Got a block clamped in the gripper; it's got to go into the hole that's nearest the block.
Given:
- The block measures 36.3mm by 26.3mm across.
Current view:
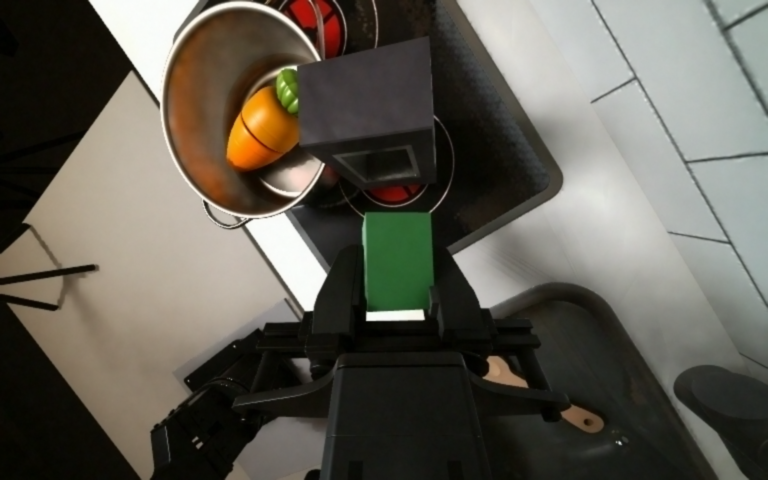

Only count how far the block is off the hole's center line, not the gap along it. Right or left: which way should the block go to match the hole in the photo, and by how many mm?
Left, 3.1 mm
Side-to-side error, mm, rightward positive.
3.1 mm
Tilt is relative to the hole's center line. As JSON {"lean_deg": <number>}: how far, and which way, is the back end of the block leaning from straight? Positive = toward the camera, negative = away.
{"lean_deg": 4.6}
